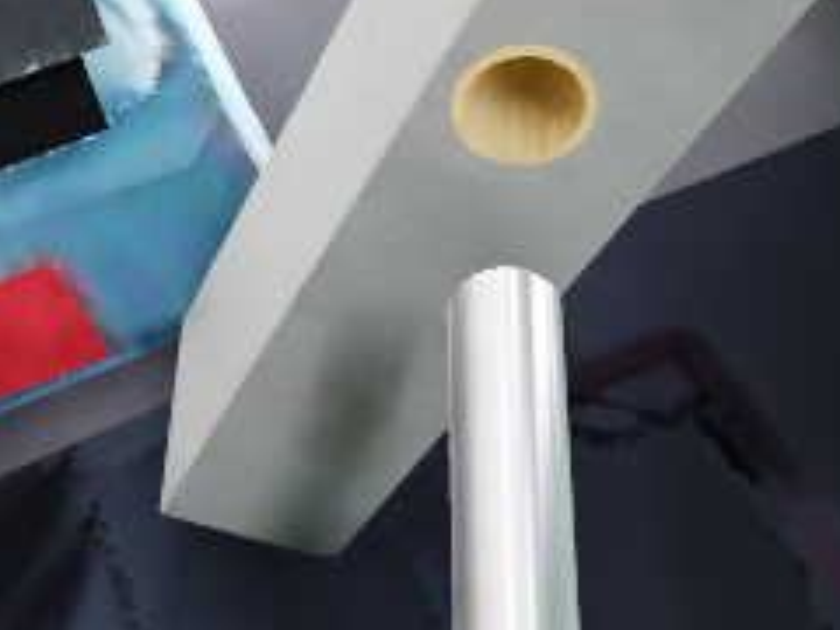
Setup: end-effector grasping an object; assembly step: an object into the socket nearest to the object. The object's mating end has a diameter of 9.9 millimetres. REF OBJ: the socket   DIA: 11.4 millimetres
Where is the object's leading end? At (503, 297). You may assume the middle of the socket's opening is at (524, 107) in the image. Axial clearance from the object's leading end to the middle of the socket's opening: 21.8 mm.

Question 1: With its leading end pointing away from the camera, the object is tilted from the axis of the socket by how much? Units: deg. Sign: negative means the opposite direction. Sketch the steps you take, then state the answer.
If it were straight, the object would be seen about 47° from end-on
It's seen about 54° from end-on
Its back end leans 54 - 47 = 7° away from the camera, so its leading end points toward the camera
Final answer: -7

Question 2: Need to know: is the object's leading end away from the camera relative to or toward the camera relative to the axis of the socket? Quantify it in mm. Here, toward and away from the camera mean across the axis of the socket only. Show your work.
Leading end at (503, 297), socket at (524, 107)
Gap along the axis ≈ 21.8 mm
Pushed straight in, it lands at (500, 123)
Its miss has a component of 14.4 px away from the camera
Scale that way ≈ 8.61 px/mm
Offset = 14.4 / 8.61 = 1.7 mm
Final answer: 1.7 mm away
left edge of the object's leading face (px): (447, 300)
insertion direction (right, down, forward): [0.01, -0.88, 0.47]
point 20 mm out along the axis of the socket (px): (529, 267)
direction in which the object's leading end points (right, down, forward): [-0.01, -0.93, 0.37]
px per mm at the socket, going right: 10.7
